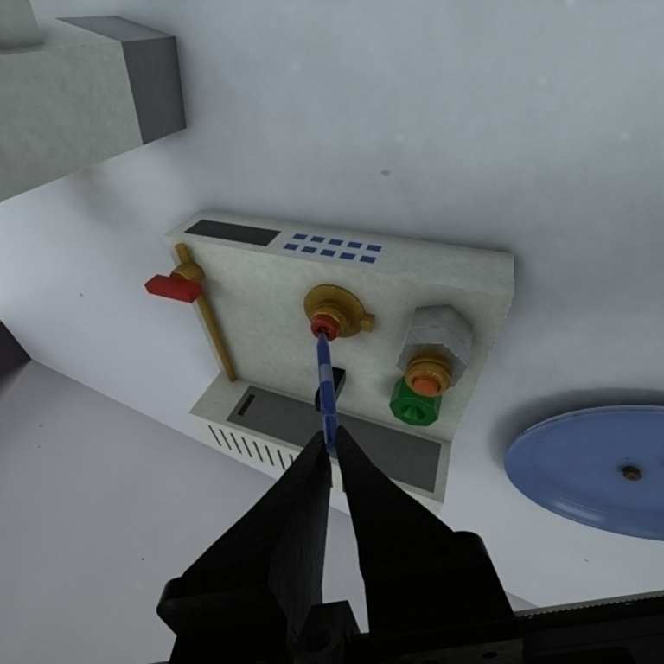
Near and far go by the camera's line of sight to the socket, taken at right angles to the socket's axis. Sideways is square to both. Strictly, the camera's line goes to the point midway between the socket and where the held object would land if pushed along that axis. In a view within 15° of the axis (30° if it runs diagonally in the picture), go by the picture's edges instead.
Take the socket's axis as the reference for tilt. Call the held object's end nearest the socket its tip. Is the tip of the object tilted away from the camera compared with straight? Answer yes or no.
yes

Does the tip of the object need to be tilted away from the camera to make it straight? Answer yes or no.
no

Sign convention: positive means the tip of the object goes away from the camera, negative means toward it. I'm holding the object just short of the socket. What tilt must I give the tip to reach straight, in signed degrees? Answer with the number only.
-12

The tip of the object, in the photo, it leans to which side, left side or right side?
left

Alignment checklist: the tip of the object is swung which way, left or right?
left

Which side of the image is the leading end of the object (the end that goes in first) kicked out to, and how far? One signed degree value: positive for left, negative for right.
23°
